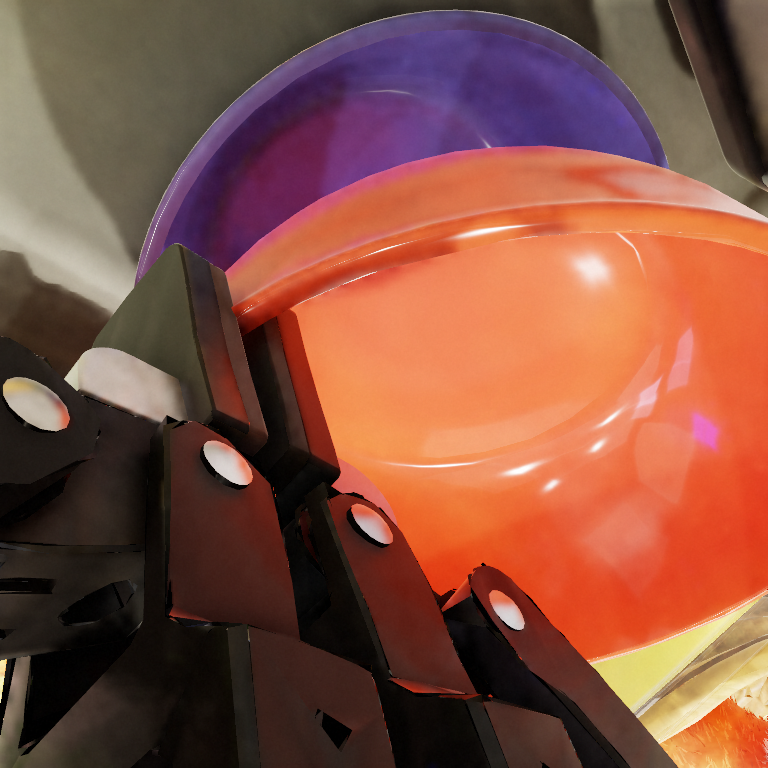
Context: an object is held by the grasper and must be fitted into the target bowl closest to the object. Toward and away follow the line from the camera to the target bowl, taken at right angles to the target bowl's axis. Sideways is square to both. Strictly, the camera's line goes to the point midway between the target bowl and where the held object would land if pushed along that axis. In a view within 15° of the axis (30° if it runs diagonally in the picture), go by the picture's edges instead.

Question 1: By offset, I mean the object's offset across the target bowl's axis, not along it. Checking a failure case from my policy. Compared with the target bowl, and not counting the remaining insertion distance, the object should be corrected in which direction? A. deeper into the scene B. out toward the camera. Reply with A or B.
A
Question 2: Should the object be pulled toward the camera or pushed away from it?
pushed
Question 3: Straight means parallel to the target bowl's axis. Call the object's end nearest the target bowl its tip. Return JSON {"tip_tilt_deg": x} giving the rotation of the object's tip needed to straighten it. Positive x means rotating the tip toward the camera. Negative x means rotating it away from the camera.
{"tip_tilt_deg": -5}
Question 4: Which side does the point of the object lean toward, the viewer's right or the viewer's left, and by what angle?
The viewer's right, 21°
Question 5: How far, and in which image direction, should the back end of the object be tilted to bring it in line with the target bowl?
21° to the right
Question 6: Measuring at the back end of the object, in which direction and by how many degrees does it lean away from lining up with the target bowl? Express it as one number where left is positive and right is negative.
+21°
